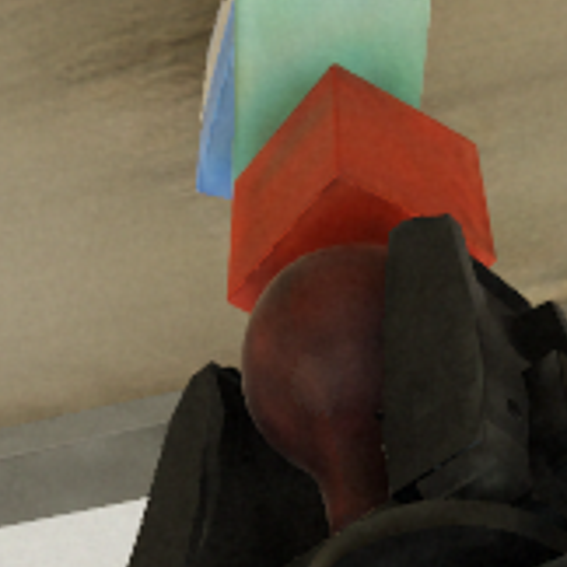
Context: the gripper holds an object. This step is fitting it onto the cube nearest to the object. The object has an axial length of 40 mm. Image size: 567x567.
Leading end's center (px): (357, 318)
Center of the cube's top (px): (358, 283)
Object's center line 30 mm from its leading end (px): (363, 480)
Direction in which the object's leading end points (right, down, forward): [-0.05, -0.70, 0.71]
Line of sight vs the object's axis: 43 degrees
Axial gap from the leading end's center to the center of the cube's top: 5.5 mm
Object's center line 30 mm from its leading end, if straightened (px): (364, 479)
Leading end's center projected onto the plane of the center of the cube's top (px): (356, 292)

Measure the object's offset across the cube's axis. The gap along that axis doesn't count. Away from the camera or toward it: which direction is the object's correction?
Toward the camera.

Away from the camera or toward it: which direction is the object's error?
Away from the camera.
